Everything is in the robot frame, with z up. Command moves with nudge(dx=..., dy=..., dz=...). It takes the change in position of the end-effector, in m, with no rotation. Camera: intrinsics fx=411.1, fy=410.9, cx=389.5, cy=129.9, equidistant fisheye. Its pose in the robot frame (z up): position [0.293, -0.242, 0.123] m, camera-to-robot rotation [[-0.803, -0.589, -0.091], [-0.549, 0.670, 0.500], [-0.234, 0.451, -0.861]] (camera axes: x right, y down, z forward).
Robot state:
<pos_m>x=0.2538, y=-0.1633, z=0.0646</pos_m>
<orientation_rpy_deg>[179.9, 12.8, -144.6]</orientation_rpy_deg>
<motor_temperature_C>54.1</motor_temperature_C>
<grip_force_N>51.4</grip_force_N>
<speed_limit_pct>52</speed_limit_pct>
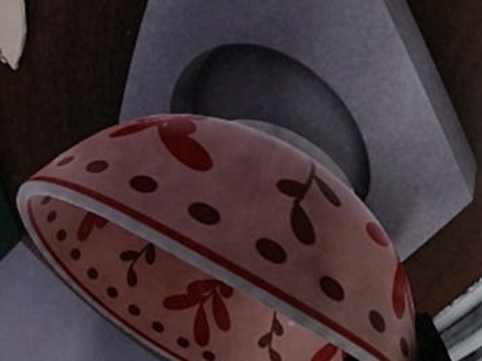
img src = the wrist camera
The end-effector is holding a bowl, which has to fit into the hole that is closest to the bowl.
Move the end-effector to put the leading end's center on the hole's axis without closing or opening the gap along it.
nudge(dx=0.0111, dy=0.0003, dz=0.0000)
